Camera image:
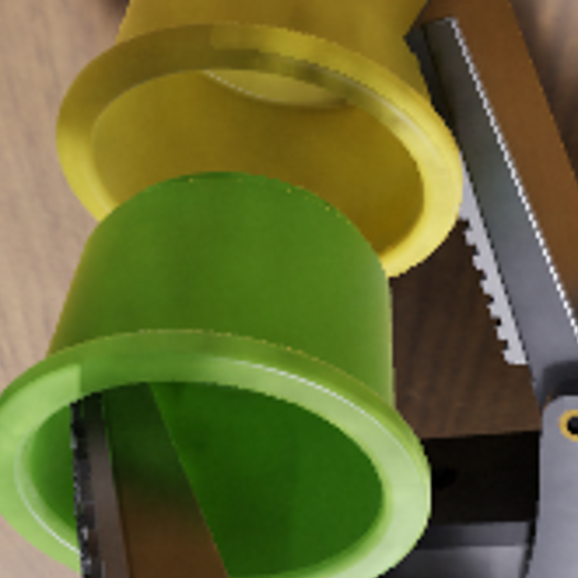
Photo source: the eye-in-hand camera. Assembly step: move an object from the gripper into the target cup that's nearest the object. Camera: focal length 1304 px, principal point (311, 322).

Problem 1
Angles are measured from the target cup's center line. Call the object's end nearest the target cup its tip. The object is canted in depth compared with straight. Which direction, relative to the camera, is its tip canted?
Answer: Away from the camera
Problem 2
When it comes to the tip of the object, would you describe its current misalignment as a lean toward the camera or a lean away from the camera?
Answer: Away
